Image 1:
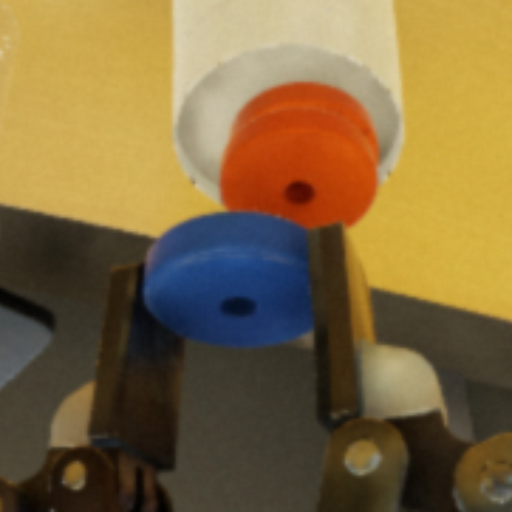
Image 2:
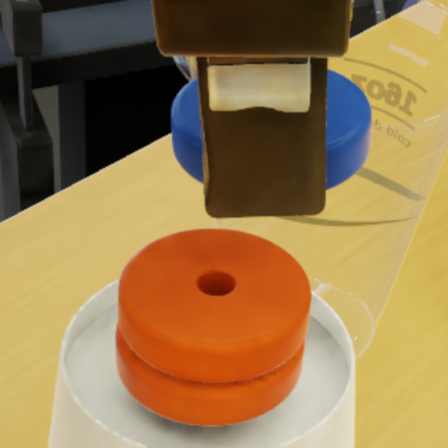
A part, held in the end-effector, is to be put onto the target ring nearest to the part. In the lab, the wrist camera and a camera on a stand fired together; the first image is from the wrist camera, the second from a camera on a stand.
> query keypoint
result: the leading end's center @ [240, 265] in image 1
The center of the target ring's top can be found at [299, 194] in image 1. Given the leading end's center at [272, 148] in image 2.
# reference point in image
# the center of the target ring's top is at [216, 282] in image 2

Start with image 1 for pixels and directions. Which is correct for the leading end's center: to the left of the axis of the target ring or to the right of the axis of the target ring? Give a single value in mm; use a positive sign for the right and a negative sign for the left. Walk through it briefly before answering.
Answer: Leading end at [240, 265], target ring at [299, 194]
Gap along the axis ≈ 25.1 mm
Pushed straight on, it lands at [243, 179]
Its miss has a component of 55.9 px to the left
Scale that way ≈ 4.34 px/mm
Offset = 55.9 / 4.34 = 12.9 mm
=> -12.9

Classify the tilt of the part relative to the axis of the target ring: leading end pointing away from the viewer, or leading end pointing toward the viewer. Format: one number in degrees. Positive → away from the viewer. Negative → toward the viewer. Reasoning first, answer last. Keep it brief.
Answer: If it were straight, the part would be seen about 52° from end-on
It's seen about 56° from end-on
Its back end leans 56 - 52 = 4° away from the viewer, so its leading end points toward the viewer
=> -4

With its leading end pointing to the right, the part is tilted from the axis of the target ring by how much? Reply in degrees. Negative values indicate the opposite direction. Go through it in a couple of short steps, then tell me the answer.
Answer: Leading end at [240, 265]
10 mm back along its center line: [238, 308]
If it were straight, that would be at [238, 306]
The difference has a component of 0.2 px to the right
At about 5.2 px/mm, that's 0.2 / 5.2 = 0.0 mm
Its back end leans asin(0.0 / 10) = 0° that way
=> 0

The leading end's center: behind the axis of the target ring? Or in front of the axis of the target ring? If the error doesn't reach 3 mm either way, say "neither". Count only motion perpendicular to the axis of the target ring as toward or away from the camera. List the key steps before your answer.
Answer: Image 1: leading end at [240, 265], target ring at [299, 194]
Image 2: leading end at [272, 148], target ring at [216, 282]
Let g be the gap along the axis, d the offset away from image 1's camera, and s the offset to the right in image 1
s ≈ -12.9 mm
In image 1 it looks 13.7 mm out along the axis: 0.71 g + 0.71 d + 0.05 s = 13.7
In image 2 it looks 8.9 mm across the axis (right is positive): -0.94 d - 0.33 s = 8.9
Solving: g = 25.1 mm, d = -4.9 mm
=> In front
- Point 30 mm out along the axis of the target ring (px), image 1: [303, 299]
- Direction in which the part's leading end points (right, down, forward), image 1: [0.02, -0.86, 0.51]
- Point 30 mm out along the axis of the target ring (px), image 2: [224, 154]
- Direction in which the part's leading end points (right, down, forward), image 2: [-0.05, 0.82, 0.58]
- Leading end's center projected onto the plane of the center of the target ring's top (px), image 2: [262, 251]
